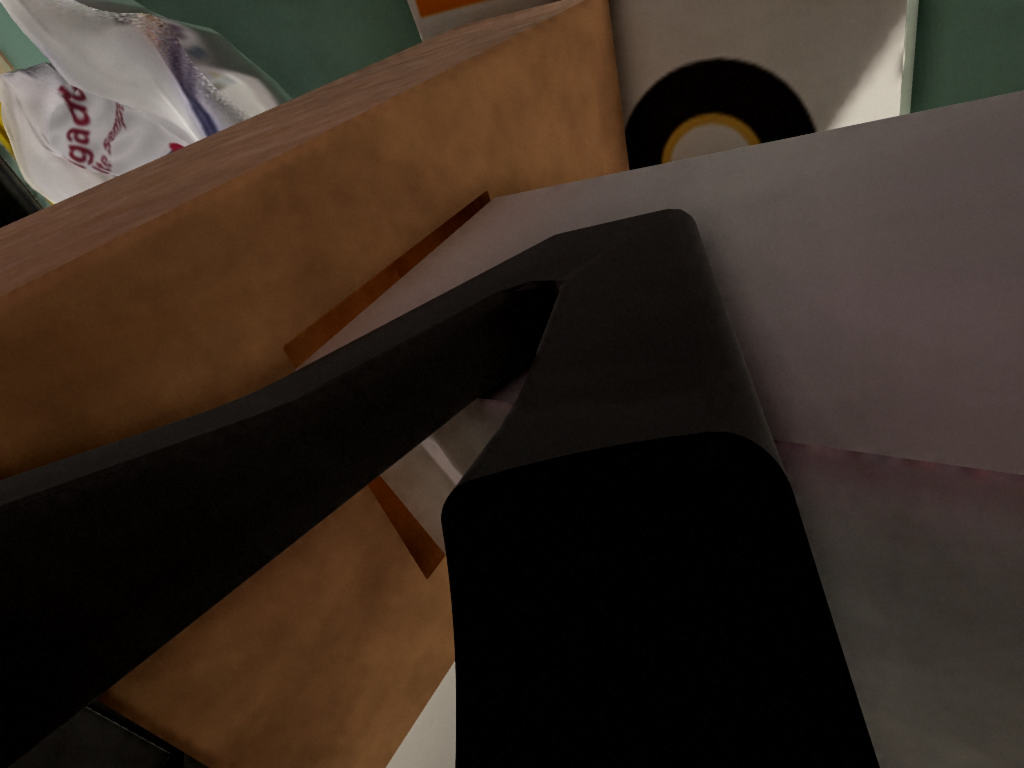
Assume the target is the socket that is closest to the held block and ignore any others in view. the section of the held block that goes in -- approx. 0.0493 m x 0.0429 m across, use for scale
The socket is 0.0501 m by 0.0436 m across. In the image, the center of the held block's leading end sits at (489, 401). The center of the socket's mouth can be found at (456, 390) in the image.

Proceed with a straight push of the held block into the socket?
No. Tilt the held block's back end 5° toward the bottom of the picture and 11° further from the camera, pivoting on its leading end. Turn it 3° clockwise, as seen from its back end. Then slide it straight in.
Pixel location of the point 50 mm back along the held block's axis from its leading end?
(839, 436)
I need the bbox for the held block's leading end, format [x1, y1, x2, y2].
[292, 196, 604, 600]
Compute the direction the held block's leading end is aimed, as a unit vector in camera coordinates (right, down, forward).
[-0.71, -0.05, 0.70]
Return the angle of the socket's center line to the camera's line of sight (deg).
50°
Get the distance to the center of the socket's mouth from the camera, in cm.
9.4 cm
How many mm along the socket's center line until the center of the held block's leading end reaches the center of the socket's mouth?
7.0 mm
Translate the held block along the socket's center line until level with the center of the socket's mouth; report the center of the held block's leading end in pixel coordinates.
(456, 393)
